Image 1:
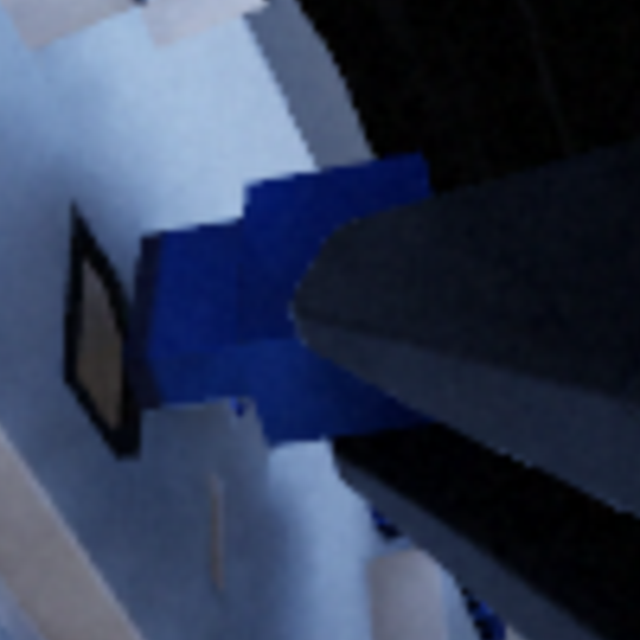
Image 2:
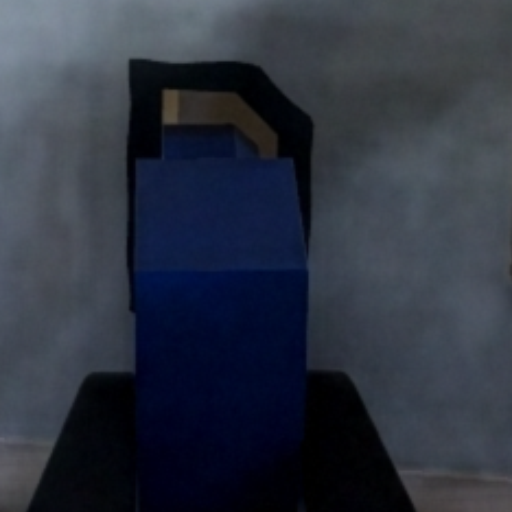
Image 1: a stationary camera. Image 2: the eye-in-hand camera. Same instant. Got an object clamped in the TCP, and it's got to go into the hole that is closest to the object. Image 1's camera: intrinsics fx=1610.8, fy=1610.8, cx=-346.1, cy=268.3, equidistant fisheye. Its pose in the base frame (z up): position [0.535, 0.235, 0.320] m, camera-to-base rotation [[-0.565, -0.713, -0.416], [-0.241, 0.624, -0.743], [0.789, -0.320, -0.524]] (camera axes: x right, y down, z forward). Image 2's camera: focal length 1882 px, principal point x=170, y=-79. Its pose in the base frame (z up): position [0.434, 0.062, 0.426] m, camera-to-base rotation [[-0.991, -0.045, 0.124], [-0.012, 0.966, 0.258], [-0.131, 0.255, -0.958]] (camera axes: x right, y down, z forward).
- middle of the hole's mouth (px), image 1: x=105, y=343
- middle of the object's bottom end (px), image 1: x=144, y=328
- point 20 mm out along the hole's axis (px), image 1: x=313, y=271
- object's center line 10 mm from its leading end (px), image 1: x=253, y=311
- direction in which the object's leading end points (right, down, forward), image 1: [-0.83, 0.16, 0.53]
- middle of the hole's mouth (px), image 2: x=217, y=193
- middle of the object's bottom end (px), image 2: x=209, y=212
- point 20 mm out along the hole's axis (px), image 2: x=189, y=297
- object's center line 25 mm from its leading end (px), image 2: x=218, y=385
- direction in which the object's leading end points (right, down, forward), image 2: [-0.01, -0.35, 0.94]
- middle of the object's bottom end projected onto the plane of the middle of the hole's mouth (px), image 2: x=214, y=194
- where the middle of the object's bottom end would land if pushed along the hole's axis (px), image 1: x=104, y=342
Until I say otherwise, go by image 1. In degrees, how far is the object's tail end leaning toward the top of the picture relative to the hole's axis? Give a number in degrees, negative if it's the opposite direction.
-10
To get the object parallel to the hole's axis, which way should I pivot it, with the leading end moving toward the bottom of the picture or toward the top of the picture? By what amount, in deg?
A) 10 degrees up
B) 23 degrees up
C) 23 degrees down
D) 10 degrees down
D
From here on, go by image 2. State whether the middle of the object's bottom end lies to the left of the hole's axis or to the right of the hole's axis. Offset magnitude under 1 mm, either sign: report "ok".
ok
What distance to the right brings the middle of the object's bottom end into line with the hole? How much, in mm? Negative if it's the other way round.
0.2
